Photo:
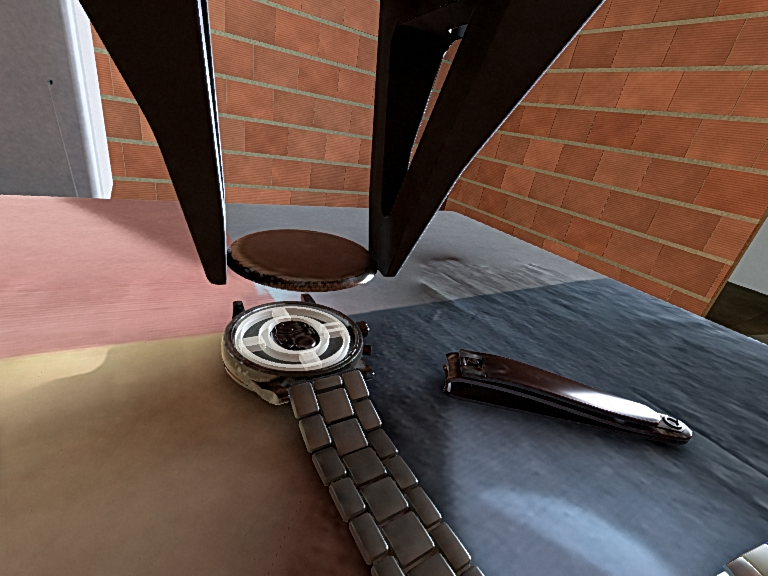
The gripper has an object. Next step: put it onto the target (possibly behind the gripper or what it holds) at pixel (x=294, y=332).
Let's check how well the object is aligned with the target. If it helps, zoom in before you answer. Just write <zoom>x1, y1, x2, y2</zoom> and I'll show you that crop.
<zoom>90, 170, 430, 510</zoom>
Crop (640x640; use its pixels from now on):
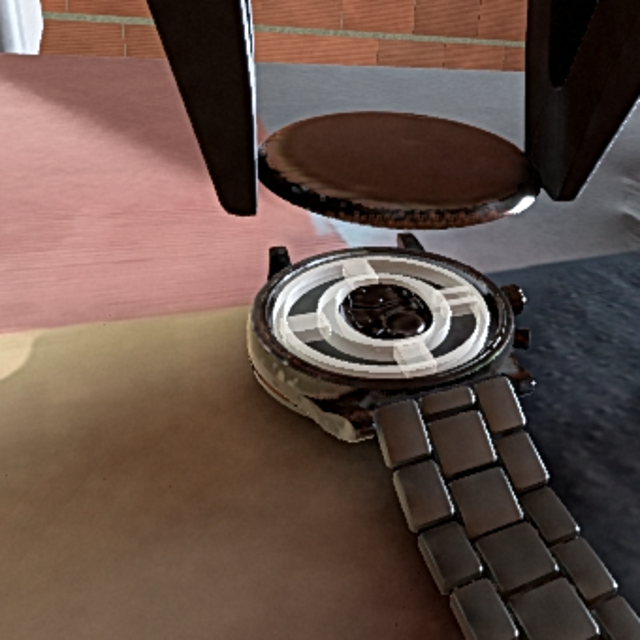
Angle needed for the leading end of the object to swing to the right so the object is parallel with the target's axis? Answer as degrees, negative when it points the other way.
-1
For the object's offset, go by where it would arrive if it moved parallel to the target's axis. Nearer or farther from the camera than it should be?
nearer
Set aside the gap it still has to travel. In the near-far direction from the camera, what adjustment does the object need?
Move it farther from the camera.
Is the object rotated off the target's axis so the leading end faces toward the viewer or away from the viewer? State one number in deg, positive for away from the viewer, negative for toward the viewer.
1
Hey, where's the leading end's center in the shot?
(403,169)
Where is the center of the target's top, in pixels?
(385,305)
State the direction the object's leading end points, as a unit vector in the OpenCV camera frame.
[-0.16, 0.89, 0.43]
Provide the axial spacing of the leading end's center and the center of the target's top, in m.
0.0295 m
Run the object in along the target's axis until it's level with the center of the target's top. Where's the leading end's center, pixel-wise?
(390,340)
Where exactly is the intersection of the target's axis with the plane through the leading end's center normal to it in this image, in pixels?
(397,144)
